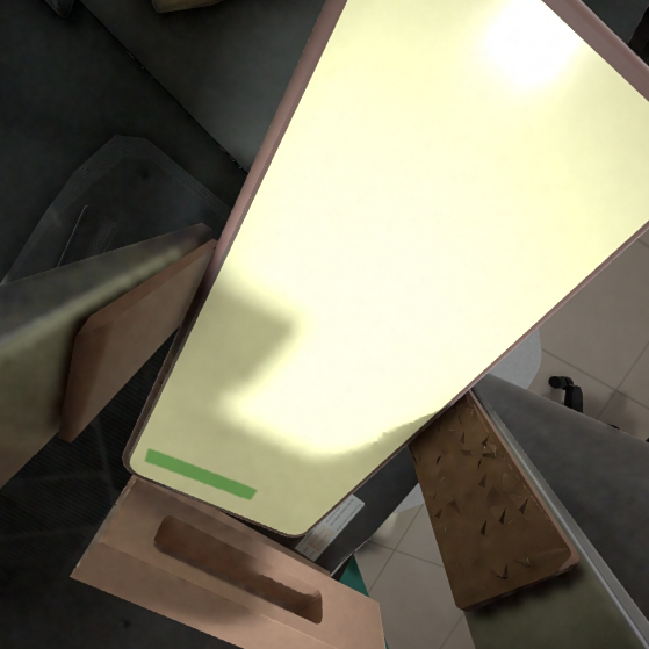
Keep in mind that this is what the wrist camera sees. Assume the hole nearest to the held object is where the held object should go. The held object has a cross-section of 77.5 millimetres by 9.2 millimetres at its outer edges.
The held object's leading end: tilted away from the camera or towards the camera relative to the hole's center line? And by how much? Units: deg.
Away, 6°
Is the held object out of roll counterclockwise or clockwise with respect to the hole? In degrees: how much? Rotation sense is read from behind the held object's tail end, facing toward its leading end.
Counterclockwise, 1°
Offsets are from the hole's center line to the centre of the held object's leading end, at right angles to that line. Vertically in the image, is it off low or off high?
High
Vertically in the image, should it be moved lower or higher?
Lower
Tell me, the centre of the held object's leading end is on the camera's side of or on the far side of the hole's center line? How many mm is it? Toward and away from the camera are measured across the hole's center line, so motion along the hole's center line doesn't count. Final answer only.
Camera's side, 9.1 mm
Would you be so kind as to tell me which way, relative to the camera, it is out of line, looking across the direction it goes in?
Toward the camera
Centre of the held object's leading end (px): (215, 499)
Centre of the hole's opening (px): (246, 571)
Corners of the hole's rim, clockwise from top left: (165, 513), (322, 590), (322, 627), (149, 547)
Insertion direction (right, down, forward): [-0.61, 0.69, 0.38]
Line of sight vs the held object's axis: 34°
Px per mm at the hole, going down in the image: 2.7
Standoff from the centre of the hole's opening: 17.5 mm
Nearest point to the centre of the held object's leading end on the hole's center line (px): (270, 553)
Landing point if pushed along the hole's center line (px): (193, 520)
